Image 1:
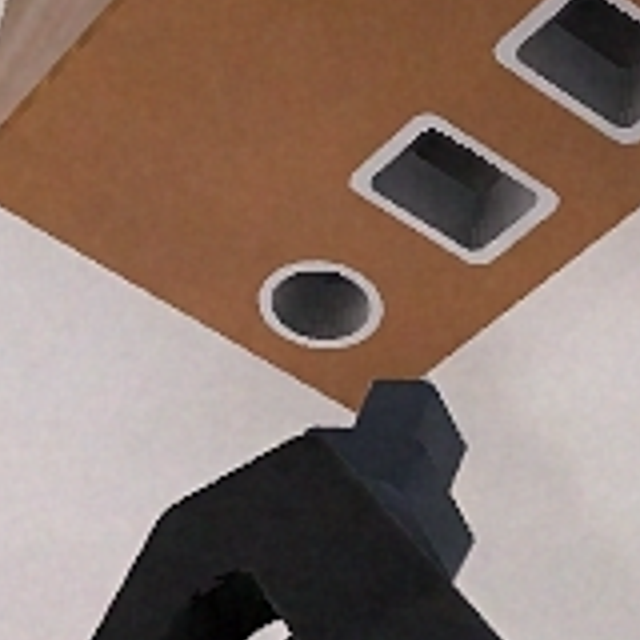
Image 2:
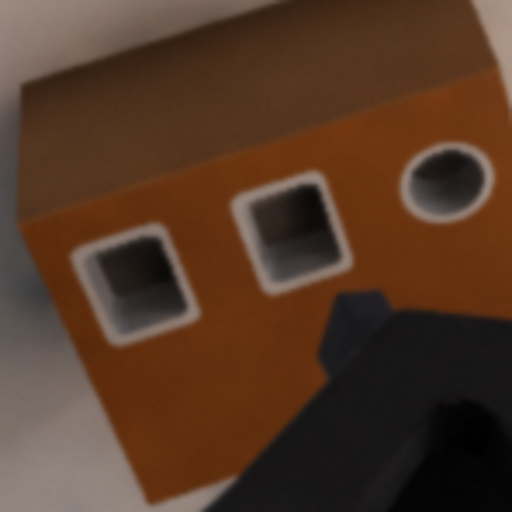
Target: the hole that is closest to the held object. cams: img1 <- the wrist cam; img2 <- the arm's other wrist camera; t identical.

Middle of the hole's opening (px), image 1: (453, 191)
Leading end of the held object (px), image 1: (419, 415)
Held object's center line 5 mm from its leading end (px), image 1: (398, 466)
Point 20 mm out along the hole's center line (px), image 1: (433, 375)
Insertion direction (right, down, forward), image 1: [0.14, -0.79, 0.60]
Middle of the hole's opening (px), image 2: (293, 234)
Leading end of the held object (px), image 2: (350, 325)
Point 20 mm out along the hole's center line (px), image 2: (316, 351)
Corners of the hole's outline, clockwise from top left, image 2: (239, 205), (315, 180), (344, 261), (270, 286)
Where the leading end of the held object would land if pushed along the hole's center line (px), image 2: (323, 208)
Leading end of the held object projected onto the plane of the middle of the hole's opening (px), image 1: (440, 230)

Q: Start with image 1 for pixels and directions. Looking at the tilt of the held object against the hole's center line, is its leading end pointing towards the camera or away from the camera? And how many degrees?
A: Towards, 6.4 degrees

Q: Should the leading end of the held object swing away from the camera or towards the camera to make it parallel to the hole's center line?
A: Away

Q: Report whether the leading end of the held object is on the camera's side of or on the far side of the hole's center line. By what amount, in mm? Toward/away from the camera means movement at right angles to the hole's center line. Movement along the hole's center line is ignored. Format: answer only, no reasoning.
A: Far side, 4.5 mm

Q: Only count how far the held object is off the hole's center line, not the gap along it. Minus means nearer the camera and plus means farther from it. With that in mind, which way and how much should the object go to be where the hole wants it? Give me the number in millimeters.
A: -4.5 mm

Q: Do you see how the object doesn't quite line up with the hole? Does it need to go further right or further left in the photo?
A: It needs to go further right.

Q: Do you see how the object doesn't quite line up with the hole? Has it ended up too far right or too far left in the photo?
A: It's ended up too far left.

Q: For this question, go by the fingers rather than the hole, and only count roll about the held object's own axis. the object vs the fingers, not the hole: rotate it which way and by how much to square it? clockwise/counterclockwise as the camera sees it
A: counterclockwise, 12.0°

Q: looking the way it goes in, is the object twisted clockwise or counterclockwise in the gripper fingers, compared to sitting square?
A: clockwise

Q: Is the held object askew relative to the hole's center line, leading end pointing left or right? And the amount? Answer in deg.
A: Right, 13.3 degrees

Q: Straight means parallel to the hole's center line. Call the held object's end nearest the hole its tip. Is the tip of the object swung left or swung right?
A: It's swung right.

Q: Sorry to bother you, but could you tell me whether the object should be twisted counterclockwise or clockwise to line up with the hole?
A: Counterclockwise

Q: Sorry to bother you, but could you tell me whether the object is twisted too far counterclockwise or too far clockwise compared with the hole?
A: Clockwise

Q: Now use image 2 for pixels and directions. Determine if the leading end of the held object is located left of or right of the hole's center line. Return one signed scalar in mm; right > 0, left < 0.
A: 3.9

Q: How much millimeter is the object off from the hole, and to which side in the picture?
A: 3.9 mm to the right
